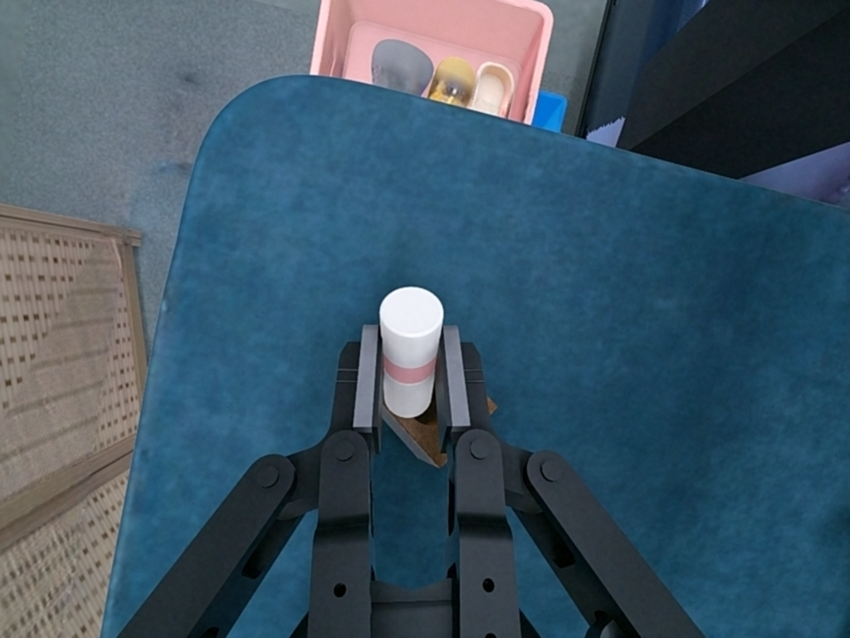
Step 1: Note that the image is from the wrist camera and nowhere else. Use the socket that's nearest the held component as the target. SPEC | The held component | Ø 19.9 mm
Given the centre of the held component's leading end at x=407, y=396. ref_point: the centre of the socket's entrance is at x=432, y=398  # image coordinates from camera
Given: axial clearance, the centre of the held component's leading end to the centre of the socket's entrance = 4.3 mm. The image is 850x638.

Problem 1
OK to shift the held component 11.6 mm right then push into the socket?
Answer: Not yet. Tilt the held component's tail end 7.1 deg right and 21.9 deg down in the image, pivoting on its leading end. Then make that move, and guide it straight in.
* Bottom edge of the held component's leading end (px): x=407, y=418
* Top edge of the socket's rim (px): x=432, y=371
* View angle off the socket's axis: 12.6 deg
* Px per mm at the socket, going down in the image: 2.3
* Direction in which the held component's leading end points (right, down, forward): [-0.06, 0.60, 0.80]
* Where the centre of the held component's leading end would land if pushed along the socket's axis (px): x=406, y=397
